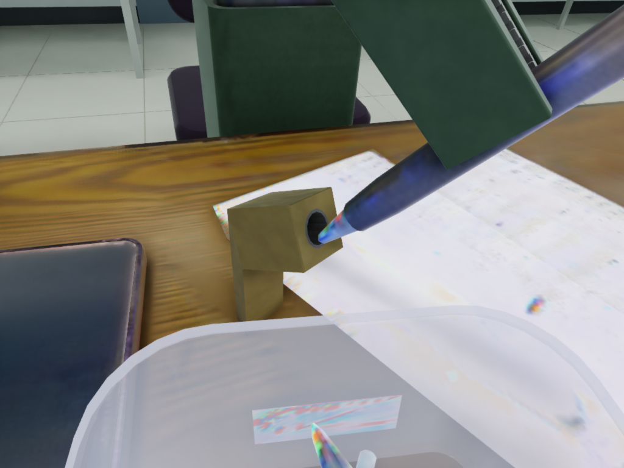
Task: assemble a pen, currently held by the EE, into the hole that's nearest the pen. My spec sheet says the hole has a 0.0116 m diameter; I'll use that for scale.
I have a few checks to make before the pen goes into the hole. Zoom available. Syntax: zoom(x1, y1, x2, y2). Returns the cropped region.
zoom(290, 170, 430, 310)
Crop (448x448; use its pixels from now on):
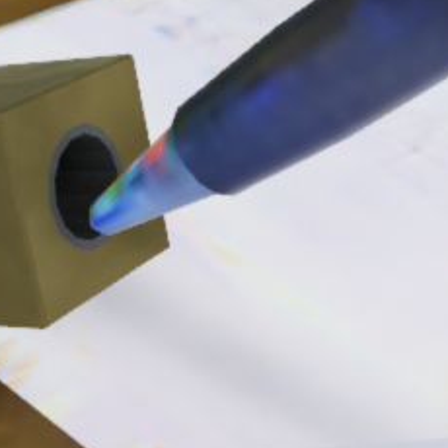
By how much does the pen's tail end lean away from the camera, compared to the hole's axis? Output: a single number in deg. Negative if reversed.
-10
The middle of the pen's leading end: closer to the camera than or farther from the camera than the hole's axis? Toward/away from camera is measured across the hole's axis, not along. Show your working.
Leading end at [93, 225], hole at [87, 187]
Gap along the axis ≈ 1.4 mm
Pushed straight in, it lands at [82, 225]
Its miss has a component of 5.2 px closer to the camera
Scale that way ≈ 5.6 px/mm
Offset = 5.2 / 5.6 = 0.9 mm
So: Closer
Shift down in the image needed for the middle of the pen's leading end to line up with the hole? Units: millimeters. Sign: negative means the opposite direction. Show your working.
Leading end at [93, 225], hole at [87, 187]
Gap along the axis ≈ 1.4 mm
Pushed straight in, it lands at [82, 225]
Its miss has a component of 38.1 px down in the image
Scale that way ≈ 9.3 px/mm
Offset = 38.1 / 9.3 = 4.1 mm
So: -4.1
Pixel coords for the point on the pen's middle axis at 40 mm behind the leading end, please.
[380, 35]
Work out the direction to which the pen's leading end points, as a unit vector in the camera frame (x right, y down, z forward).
[-0.61, 0.42, 0.67]
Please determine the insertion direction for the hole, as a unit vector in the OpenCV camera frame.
[-0.79, 0.01, 0.61]
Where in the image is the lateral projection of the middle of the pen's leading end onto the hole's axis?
[98, 186]
